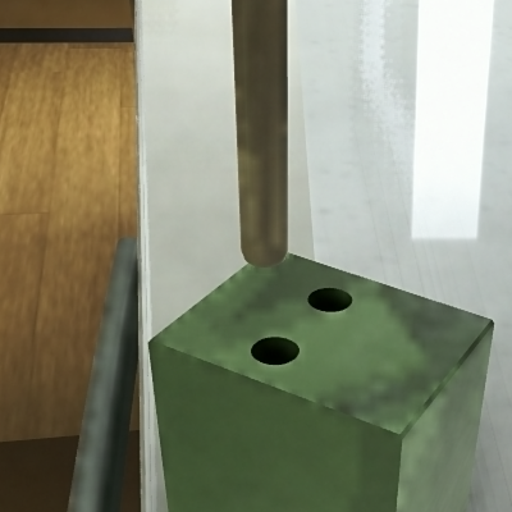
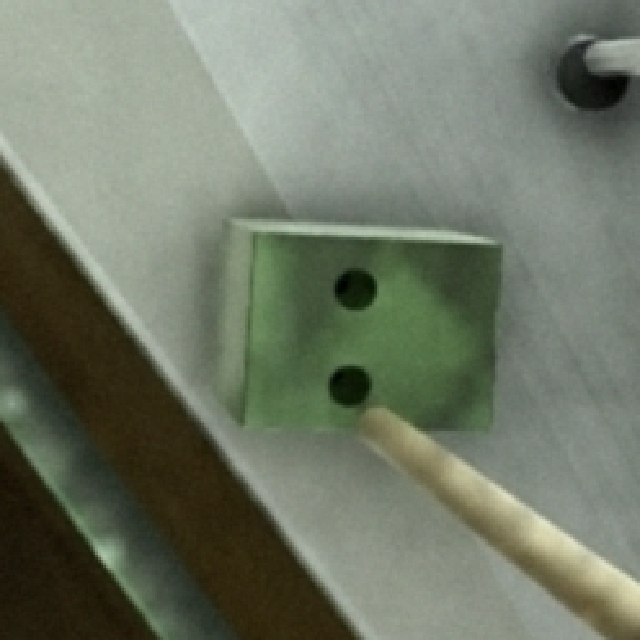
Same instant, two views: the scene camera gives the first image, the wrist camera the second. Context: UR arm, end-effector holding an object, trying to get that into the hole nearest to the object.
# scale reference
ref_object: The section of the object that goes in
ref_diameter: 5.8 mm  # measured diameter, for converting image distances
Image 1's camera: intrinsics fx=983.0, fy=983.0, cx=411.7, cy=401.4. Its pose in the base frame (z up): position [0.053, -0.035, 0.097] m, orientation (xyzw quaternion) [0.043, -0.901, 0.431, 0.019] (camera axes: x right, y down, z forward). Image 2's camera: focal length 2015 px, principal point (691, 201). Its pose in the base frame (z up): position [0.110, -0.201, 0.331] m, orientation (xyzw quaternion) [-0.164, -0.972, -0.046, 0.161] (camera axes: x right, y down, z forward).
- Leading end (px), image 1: (264, 259)
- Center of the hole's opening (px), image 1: (275, 350)
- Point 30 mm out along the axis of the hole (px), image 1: (270, 148)
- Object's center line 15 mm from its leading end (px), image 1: (263, 147)
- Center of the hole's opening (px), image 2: (349, 386)
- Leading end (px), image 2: (375, 424)
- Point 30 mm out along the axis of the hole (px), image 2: (385, 411)
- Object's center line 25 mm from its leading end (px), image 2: (409, 449)
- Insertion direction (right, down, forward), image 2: [-0.33, -0.04, 0.94]
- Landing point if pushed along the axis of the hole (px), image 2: (355, 409)
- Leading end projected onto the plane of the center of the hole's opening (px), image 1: (267, 367)
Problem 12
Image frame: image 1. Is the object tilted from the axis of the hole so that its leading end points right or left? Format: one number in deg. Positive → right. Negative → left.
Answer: -1
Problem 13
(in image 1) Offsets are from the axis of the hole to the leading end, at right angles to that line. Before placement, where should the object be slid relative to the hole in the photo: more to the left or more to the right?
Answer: It should be slid more to the right.
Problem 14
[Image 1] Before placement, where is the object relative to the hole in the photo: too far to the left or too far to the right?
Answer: It's too far to the left.
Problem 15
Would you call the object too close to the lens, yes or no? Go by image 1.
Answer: Yes
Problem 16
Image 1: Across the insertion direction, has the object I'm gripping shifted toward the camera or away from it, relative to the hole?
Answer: It has shifted toward the camera.
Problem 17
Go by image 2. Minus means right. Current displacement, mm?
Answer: -0.9 mm
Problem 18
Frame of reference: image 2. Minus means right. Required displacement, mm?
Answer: 0.9 mm
